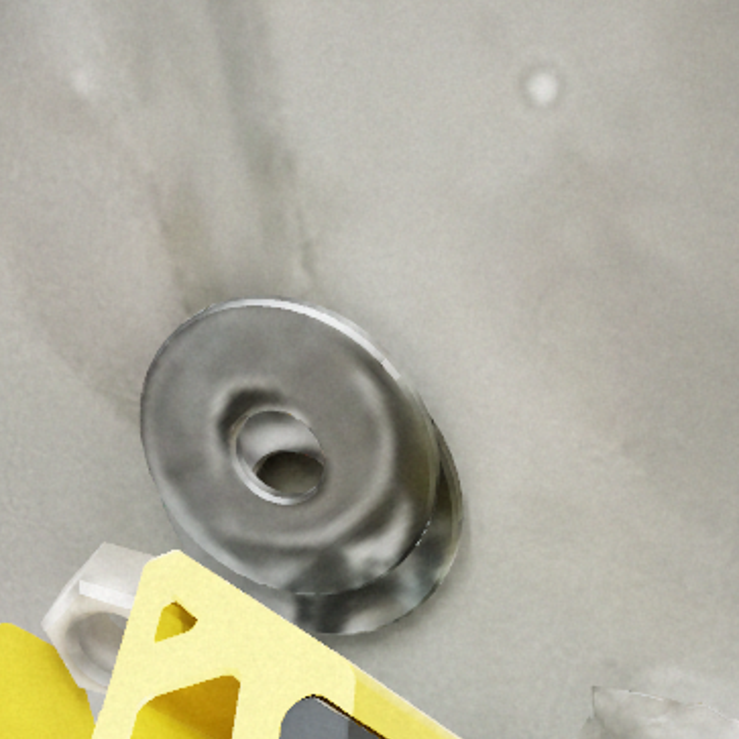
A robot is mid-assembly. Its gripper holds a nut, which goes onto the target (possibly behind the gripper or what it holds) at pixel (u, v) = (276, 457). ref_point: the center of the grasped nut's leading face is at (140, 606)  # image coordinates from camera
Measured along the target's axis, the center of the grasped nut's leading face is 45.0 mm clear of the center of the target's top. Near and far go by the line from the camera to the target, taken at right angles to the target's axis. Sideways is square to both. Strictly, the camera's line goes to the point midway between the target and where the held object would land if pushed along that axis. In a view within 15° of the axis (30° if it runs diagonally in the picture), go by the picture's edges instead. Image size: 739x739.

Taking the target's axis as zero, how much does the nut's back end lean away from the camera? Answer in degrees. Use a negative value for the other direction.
-2

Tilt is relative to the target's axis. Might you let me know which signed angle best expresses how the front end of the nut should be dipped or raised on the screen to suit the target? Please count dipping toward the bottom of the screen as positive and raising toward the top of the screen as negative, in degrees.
+10°

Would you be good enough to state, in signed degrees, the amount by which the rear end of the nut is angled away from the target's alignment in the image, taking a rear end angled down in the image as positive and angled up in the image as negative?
+10°

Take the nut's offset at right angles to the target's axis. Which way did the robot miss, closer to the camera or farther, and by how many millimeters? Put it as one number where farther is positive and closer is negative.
-7.6 mm

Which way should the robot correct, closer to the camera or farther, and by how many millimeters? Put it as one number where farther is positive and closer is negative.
+7.6 mm

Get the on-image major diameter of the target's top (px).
326

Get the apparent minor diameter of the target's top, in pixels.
264

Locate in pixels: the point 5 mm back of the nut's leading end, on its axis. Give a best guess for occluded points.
(123, 636)

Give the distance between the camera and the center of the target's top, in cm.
18.4 cm

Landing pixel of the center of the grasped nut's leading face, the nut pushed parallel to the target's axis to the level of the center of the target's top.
(316, 429)
